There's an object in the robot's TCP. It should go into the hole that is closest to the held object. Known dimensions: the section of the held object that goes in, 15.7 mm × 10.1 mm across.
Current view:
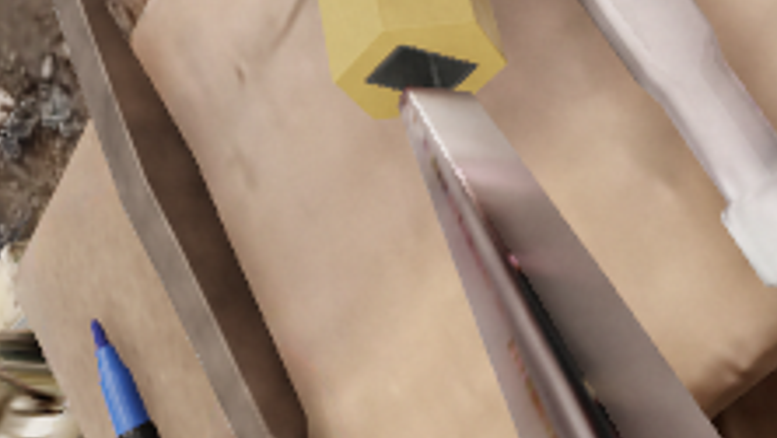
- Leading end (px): (433, 96)
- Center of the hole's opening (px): (421, 73)
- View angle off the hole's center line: 56.0 degrees
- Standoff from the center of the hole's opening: 4.9 mm
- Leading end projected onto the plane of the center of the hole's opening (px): (428, 76)
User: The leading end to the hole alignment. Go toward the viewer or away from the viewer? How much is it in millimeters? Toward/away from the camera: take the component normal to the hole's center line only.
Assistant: 1.5 mm toward
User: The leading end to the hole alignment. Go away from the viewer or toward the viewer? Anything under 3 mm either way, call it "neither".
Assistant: neither
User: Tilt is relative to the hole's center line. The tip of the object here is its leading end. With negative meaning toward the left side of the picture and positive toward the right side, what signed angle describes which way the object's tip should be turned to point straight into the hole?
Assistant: +9.7°
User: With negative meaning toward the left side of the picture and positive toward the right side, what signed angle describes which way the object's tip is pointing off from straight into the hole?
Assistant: -9.7°
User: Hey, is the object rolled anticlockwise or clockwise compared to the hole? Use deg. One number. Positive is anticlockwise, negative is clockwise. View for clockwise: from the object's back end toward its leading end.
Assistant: +10.9
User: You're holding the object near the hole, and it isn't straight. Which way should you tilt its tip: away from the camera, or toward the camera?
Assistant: toward
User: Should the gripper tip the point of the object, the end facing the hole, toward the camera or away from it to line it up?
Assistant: Toward the camera
